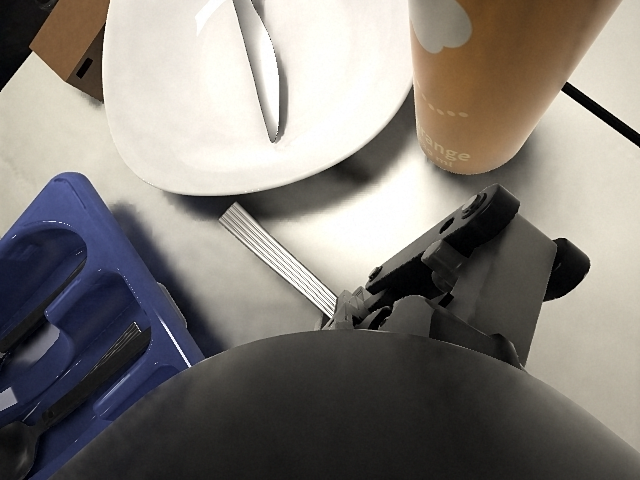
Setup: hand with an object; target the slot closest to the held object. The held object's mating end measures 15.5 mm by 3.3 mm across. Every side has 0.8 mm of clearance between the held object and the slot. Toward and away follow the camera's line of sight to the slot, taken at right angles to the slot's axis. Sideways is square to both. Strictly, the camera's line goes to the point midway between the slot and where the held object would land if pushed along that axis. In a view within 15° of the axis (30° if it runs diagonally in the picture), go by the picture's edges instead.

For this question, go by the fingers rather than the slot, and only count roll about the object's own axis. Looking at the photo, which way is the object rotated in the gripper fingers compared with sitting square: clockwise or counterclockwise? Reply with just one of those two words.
clockwise
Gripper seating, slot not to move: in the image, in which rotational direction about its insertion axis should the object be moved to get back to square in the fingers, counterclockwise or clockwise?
Counterclockwise
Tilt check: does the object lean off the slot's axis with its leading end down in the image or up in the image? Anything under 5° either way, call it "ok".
ok
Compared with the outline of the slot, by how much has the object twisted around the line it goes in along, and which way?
Clockwise, 12°.
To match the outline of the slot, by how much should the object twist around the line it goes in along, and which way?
Anticlockwise, 12°.
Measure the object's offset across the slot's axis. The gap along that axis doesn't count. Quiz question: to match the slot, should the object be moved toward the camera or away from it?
Away from it
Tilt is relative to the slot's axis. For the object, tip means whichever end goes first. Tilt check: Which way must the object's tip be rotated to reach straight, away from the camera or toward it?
The tip must be rotated 3° toward the camera.
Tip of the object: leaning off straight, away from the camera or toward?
Away
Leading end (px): (226, 210)
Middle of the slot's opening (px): (84, 68)
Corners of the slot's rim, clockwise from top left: (87, 56), (93, 60), (81, 79), (74, 75)
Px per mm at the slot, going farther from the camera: 1.5
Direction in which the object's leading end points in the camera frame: [-0.71, -0.60, 0.36]
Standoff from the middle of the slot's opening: 177.6 mm
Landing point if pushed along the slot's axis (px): (71, 65)
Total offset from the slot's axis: 8.4 mm
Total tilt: 3°
